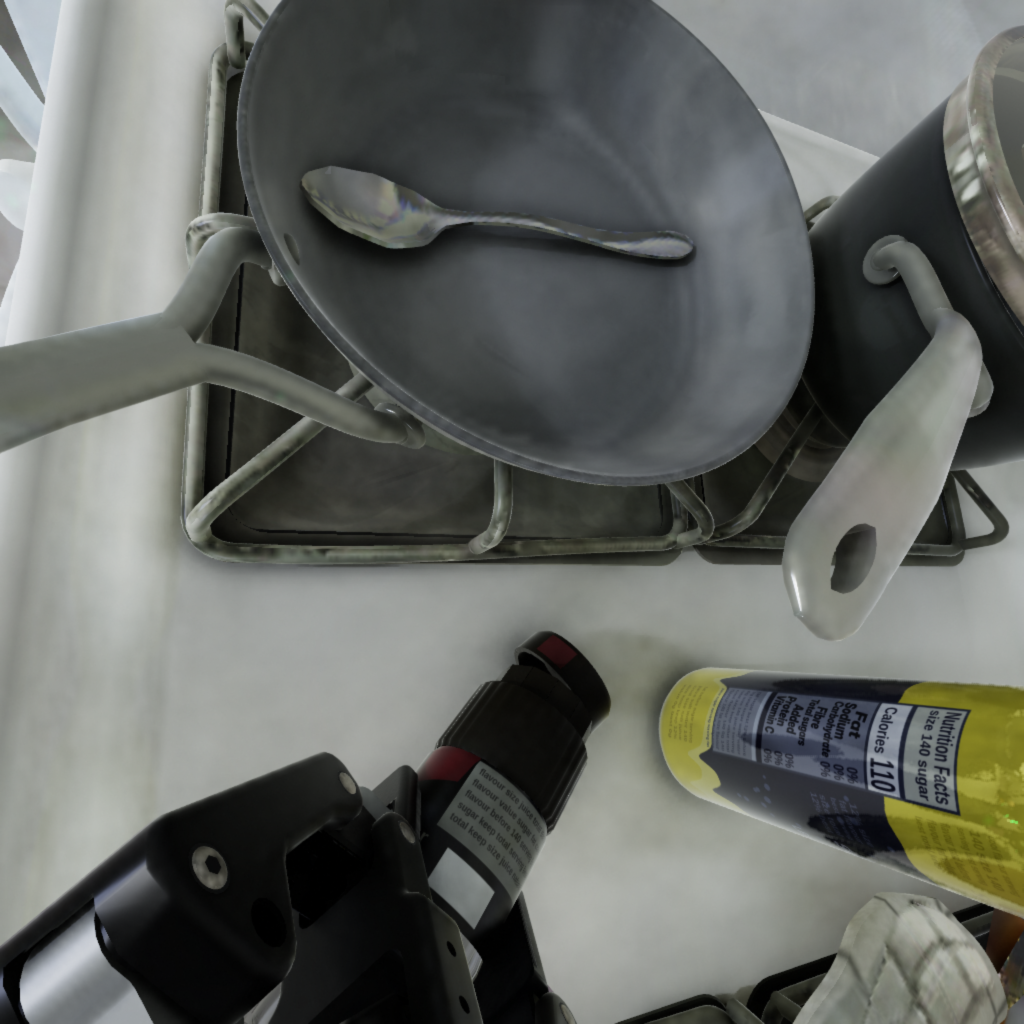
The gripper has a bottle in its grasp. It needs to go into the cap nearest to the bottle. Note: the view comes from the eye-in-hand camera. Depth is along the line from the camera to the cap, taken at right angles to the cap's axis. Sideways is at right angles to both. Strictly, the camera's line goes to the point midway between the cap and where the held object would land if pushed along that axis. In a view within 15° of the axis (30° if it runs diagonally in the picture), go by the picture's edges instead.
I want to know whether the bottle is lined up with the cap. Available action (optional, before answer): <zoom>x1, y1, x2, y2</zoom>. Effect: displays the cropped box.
<zoom>240, 560, 690, 1010</zoom>
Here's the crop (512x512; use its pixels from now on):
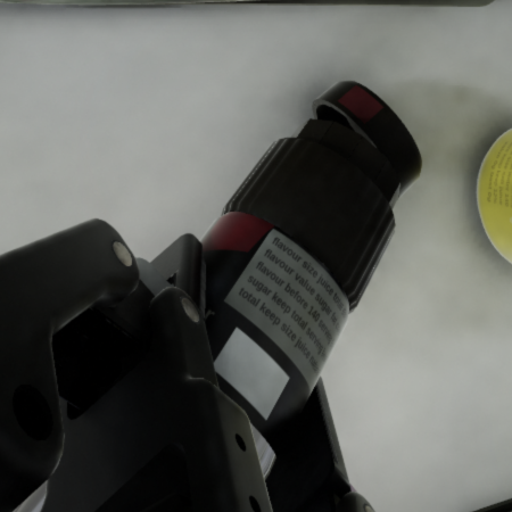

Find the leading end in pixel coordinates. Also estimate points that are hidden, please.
[347, 161]

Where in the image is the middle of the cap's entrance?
[353, 149]

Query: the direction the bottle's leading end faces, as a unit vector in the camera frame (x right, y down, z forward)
[0.52, -0.55, 0.65]

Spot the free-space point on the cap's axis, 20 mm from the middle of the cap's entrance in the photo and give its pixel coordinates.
[308, 190]

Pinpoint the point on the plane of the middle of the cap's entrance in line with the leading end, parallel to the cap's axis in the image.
[370, 140]

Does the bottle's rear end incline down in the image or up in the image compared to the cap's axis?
Down

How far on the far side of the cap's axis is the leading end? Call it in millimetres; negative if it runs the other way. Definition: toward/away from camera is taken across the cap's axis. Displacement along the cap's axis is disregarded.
-19.7

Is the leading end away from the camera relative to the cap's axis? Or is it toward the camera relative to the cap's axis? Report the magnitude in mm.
19.7 mm toward

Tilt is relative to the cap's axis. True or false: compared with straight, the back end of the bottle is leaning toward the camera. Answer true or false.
true
